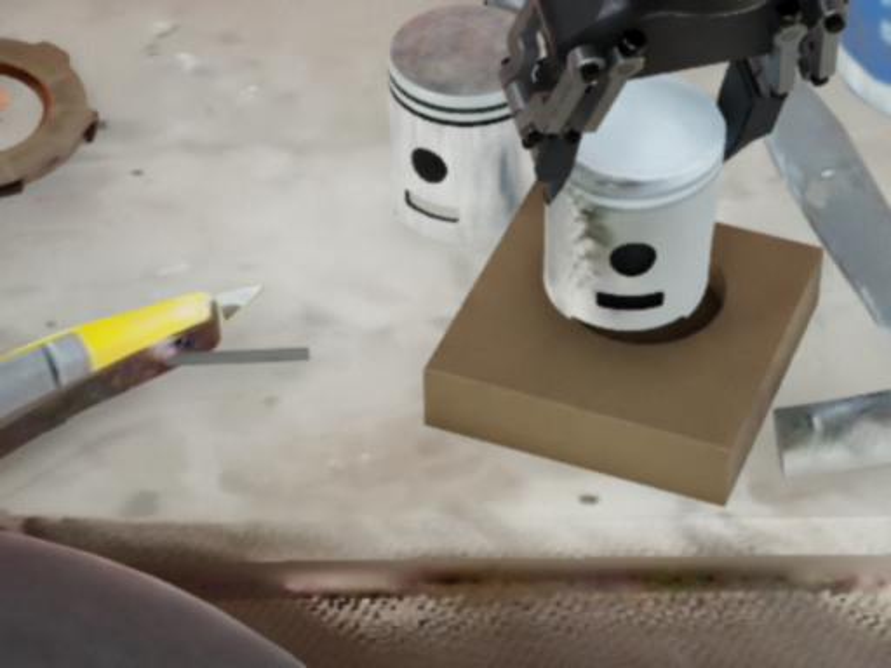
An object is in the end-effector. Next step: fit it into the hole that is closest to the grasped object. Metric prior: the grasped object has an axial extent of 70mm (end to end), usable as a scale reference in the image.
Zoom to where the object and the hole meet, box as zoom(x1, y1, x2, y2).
zoom(430, 50, 840, 460)
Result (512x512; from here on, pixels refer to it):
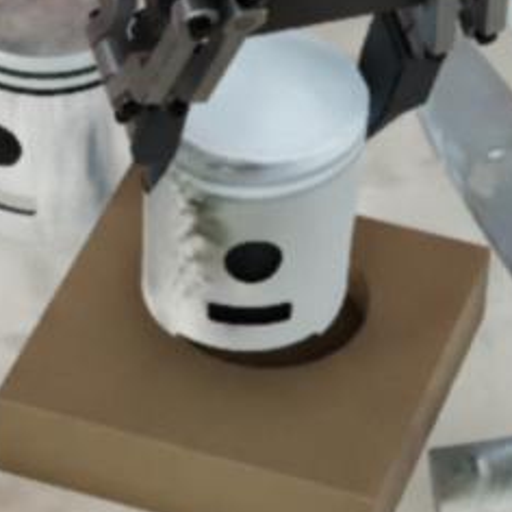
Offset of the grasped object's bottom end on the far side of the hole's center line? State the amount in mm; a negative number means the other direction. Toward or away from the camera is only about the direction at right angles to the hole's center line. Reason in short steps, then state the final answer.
Leading end at (243, 285), hole at (266, 296)
Gap along the axis ≈ 9.5 mm
Pushed straight in, it lands at (242, 311)
Its miss has a component of 16.7 px towards the camera
Scale that way ≈ 2.43 px/mm
Offset = 16.7 / 2.43 = 6.9 mm
=> -6.9
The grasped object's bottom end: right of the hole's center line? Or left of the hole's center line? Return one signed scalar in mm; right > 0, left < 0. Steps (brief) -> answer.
Leading end at (243, 285), hole at (266, 296)
Gap along the axis ≈ 9.5 mm
Pushed straight in, it lands at (242, 311)
Its miss has a component of 23.9 px left
Scale that way ≈ 3.64 px/mm
Offset = 23.9 / 3.64 = 6.6 mm
=> -6.6
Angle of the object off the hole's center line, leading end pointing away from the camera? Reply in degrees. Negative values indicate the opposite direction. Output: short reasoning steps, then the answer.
If it were straight, the object would be seen about 48° from end-on
It's seen about 48° from end-on
Its tail end leans 48 - 48 = 0°
=> 0
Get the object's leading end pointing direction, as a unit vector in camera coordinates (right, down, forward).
[-0.01, 0.73, 0.69]
